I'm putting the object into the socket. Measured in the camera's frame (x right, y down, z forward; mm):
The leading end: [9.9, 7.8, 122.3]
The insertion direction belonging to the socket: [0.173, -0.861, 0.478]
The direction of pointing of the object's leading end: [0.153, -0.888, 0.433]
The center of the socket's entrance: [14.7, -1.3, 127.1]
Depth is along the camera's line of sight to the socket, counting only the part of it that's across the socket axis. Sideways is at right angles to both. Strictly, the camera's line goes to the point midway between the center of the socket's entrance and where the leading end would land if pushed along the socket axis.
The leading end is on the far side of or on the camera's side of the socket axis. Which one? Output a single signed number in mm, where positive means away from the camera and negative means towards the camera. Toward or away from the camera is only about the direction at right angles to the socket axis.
0
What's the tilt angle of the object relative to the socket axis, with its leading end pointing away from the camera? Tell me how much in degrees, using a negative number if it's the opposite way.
-3
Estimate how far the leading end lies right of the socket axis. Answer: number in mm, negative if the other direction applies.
-3
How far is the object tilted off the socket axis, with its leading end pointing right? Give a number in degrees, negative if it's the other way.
-1
